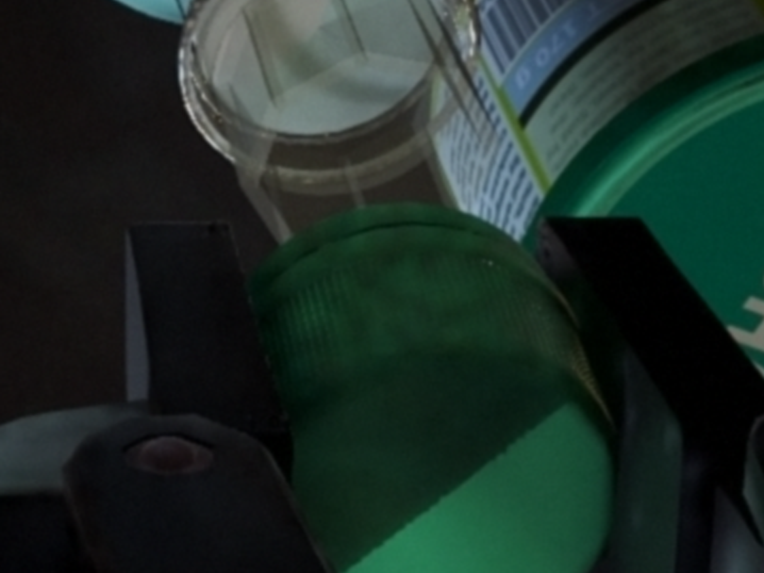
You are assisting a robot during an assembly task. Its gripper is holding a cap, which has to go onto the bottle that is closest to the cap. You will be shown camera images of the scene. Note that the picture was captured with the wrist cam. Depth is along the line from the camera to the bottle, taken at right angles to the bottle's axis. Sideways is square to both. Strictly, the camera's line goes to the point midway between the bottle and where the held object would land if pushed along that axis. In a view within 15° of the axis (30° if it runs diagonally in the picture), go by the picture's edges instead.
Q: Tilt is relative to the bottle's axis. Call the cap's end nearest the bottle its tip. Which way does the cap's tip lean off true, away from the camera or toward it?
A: Away

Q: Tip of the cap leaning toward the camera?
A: No

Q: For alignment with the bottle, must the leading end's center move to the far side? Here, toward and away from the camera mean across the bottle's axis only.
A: no

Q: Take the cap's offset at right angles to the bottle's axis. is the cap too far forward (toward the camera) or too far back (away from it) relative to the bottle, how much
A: too far back, 2 mm
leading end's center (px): (390, 351)
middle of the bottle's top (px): (370, 164)
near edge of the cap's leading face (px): (340, 210)
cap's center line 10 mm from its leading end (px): (414, 429)
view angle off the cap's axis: 33°
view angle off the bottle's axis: 35°
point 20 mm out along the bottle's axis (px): (425, 313)
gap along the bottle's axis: 21 mm
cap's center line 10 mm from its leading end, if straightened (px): (420, 439)
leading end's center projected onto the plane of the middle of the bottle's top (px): (337, 196)
